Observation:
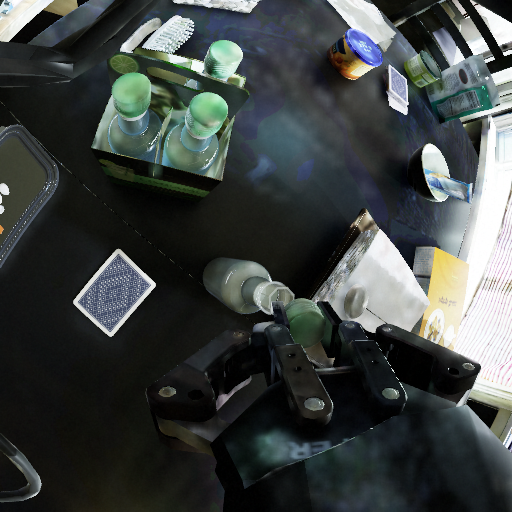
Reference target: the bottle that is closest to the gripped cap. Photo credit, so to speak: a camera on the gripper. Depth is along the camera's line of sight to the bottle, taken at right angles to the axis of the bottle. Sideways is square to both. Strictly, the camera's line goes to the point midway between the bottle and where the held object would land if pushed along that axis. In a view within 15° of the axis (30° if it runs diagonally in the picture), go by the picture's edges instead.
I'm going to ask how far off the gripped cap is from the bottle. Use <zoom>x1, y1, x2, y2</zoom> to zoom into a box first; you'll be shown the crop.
<zoom>240, 270, 340, 370</zoom>
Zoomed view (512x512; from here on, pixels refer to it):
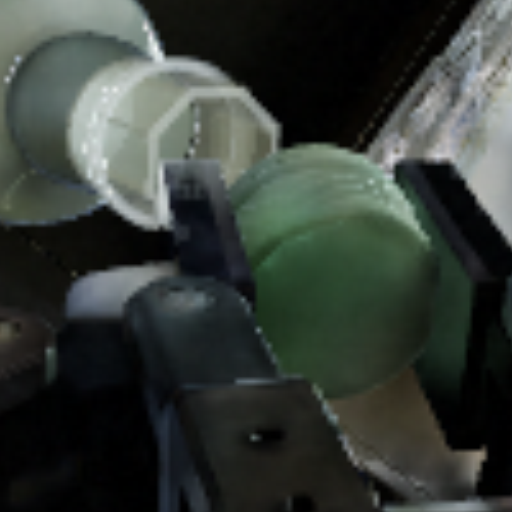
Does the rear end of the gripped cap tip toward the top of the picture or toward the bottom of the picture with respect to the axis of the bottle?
Down
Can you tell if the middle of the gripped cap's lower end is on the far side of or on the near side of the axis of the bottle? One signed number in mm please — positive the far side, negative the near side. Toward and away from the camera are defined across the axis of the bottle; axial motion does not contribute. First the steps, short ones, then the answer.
Leading end at (307, 236), bottle at (213, 160)
Gap along the axis ≈ 12.4 mm
Pushed straight on, it lands at (258, 215)
Its miss has a component of 62.8 px to the far side
Scale that way ≈ 6.46 px/mm
Offset = 62.8 / 6.46 = 9.7 mm
=> +9.7
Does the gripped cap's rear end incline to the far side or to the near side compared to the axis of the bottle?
Near side
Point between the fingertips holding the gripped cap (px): (301, 232)
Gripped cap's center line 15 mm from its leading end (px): (330, 291)
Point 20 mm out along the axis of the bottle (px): (292, 191)
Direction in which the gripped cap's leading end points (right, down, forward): [-0.02, -0.22, 0.98]
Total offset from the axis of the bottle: 10.7 mm
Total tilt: 23°
